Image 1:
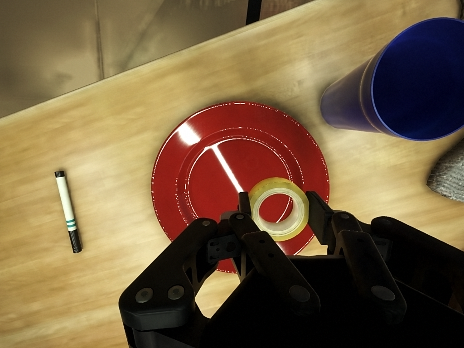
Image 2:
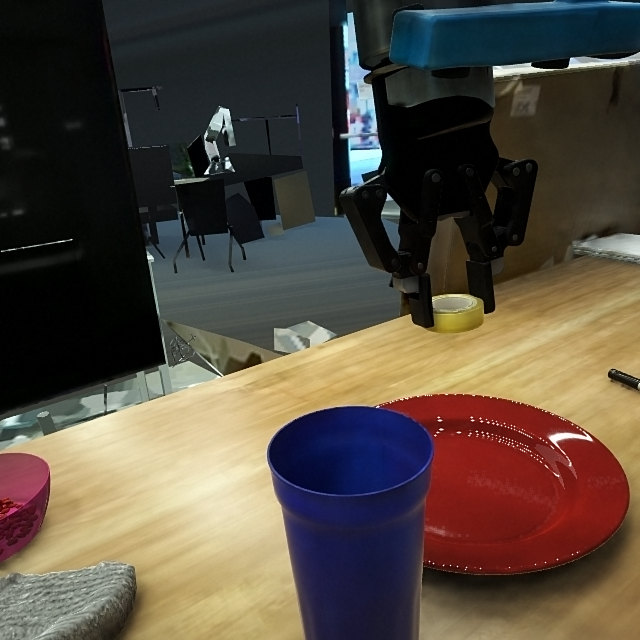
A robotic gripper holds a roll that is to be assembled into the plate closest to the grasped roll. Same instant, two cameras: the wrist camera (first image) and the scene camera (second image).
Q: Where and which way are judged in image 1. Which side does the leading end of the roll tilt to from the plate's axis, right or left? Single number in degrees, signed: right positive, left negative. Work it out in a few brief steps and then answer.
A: Leading end at (274, 205)
10 mm back along its center line: (277, 210)
If it were straight, that would be at (276, 210)
The difference has a component of 0.7 px right
At about 1.38 px/mm, that's 0.7 / 1.38 = 0.5 mm
Its back end leans asin(0.5 / 10) = 3° that way, so its leading end points left
Answer: -3
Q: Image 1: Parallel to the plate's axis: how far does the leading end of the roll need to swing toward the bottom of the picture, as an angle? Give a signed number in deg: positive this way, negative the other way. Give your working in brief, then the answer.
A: Leading end at (274, 205)
10 mm back along its center line: (277, 210)
If it were straight, that would be at (276, 210)
The difference has a component of 0.2 px toward the bottom of the picture
At about 1.3 px/mm, that's 0.2 / 1.3 = 0.2 mm
Its back end leans asin(0.2 / 10) = 1° that way, so its leading end points toward the top of the picture
Answer: 1
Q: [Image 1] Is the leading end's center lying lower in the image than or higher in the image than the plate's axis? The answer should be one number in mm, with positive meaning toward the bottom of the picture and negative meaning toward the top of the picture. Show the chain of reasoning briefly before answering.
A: Leading end at (274, 205), plate at (238, 193)
Gap along the axis ≈ 150.9 mm
Pushed straight in, it lands at (260, 170)
Its miss has a component of 22.7 px toward the top of the picture
Scale that way ≈ 0.67 px/mm
Offset = 22.7 / 0.67 = 33.9 mm
Answer: -33.9
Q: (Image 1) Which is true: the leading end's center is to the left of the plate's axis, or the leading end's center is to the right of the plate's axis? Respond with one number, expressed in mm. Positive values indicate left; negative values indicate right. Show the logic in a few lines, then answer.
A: Leading end at (274, 205), plate at (238, 193)
Gap along the axis ≈ 150.9 mm
Pushed straight in, it lands at (260, 170)
Its miss has a component of 21.1 px right
Scale that way ≈ 0.69 px/mm
Offset = 21.1 / 0.69 = 30.6 mm
Answer: -30.6
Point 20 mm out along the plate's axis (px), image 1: (238, 197)
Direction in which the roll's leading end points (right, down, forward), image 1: [0.00, -0.21, 0.98]
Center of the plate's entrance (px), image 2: (461, 467)
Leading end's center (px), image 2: (451, 322)
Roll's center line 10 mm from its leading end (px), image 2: (451, 309)
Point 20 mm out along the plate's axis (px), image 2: (461, 447)
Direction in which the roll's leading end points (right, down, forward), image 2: [0.13, 0.94, 0.32]
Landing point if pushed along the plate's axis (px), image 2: (451, 498)
